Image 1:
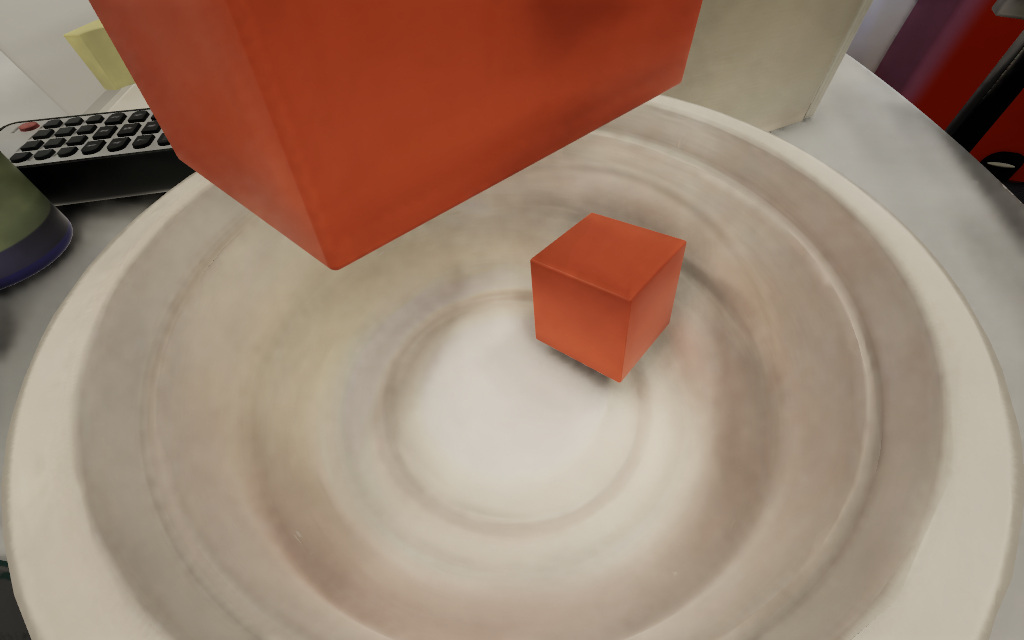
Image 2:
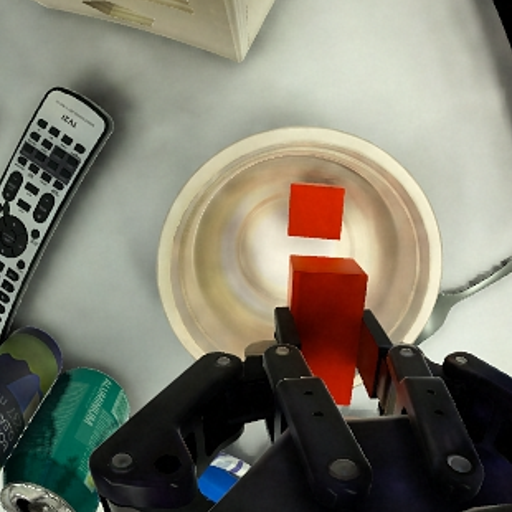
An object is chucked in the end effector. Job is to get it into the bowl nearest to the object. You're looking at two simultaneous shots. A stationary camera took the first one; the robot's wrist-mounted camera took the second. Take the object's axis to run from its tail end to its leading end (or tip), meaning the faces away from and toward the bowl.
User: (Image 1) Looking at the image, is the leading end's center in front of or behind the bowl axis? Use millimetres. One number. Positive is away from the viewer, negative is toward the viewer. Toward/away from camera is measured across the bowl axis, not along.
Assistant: -9

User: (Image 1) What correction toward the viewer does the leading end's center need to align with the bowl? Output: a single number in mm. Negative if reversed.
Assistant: -9

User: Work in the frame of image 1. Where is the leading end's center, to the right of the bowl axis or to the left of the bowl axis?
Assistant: Left

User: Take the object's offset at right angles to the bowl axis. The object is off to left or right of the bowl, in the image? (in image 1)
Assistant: Left

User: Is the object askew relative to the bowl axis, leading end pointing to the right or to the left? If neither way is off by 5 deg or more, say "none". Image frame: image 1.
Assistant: none

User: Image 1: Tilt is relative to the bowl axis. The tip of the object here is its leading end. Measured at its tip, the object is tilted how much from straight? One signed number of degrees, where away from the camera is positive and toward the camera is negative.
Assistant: -4°

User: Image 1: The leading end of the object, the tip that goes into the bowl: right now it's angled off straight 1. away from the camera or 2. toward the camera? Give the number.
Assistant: 2

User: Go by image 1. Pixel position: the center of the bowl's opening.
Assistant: [507, 239]

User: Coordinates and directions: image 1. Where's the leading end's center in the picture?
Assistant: [473, 116]

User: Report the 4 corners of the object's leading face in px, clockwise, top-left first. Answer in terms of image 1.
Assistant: [178, 162], [530, 50], [682, 84], [335, 276]

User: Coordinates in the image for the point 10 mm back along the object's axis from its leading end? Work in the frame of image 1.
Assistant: [467, 22]

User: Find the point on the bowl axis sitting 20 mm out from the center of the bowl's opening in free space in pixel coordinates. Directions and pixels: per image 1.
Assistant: [504, 137]

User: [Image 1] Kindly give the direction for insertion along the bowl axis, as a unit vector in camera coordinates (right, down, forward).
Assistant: [0.01, 0.65, 0.76]

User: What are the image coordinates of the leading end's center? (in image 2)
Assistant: [316, 318]

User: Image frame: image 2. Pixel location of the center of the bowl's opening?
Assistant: [304, 278]

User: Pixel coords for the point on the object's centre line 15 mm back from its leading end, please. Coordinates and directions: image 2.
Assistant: [320, 330]

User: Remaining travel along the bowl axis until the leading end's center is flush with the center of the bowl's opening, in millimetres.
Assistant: 28 mm

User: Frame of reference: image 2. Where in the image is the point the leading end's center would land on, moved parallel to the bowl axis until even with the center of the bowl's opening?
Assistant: [309, 295]

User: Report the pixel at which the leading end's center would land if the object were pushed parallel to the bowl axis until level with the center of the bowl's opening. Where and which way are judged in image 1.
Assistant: [486, 274]

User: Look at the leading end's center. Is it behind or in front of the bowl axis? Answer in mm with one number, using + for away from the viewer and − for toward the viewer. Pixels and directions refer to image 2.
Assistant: 10

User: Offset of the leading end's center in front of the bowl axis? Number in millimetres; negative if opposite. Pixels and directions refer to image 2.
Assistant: -10
